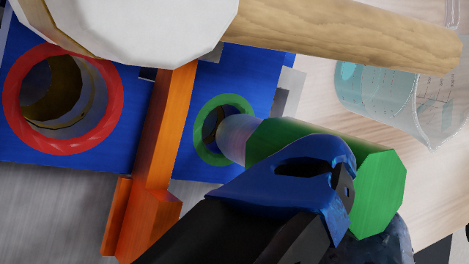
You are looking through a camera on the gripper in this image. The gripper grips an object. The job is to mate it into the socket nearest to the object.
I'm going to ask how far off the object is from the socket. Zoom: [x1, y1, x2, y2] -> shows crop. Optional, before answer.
[170, 80, 290, 200]
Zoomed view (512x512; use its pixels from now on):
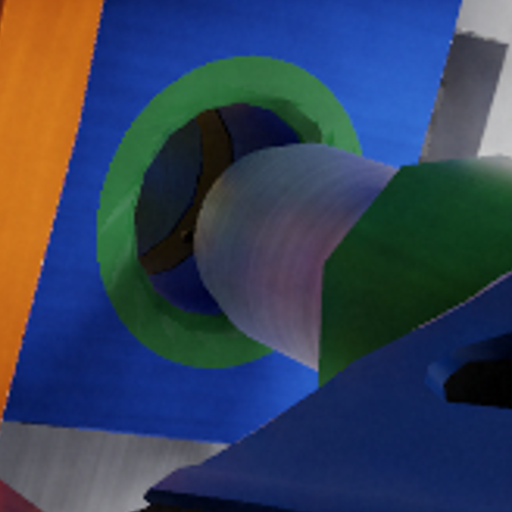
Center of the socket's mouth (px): (236, 215)
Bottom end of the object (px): (266, 231)
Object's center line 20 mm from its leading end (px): (411, 292)
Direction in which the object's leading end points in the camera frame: [-0.55, -0.23, 0.80]
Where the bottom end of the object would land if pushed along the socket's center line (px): (249, 224)
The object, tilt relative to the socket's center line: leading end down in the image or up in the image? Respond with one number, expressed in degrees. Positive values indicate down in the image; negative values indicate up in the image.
0
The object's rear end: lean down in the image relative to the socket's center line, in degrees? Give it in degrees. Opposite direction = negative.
0
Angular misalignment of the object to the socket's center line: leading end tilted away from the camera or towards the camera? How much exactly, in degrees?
Away, 1°
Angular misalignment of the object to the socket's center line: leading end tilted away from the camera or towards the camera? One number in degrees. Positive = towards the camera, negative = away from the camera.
-1
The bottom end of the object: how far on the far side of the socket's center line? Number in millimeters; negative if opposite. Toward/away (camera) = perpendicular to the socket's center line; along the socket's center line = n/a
1.6
